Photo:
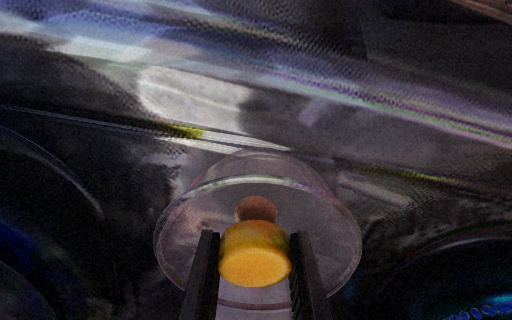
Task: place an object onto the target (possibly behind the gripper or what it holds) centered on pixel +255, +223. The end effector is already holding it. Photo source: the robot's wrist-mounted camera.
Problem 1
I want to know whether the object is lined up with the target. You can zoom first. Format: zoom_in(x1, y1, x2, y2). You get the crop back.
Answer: zoom_in(190, 170, 320, 300)
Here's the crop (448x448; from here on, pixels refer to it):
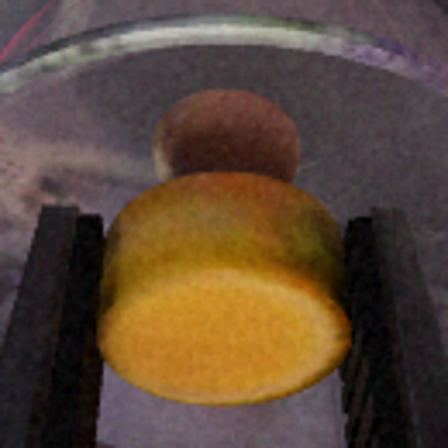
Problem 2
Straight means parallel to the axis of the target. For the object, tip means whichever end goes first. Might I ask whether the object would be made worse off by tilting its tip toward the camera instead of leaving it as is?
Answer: Yes
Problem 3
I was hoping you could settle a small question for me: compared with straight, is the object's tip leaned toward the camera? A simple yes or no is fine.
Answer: Yes
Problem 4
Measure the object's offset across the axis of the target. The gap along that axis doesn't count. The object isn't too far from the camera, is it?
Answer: No, it isn't.
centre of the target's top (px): (226,184)
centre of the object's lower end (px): (224,245)
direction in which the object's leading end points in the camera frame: [0.02, -0.58, 0.82]
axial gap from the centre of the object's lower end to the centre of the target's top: 17.0 mm
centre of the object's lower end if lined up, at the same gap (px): (223,277)
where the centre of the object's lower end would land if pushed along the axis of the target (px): (226,153)
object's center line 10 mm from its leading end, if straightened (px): (221,310)
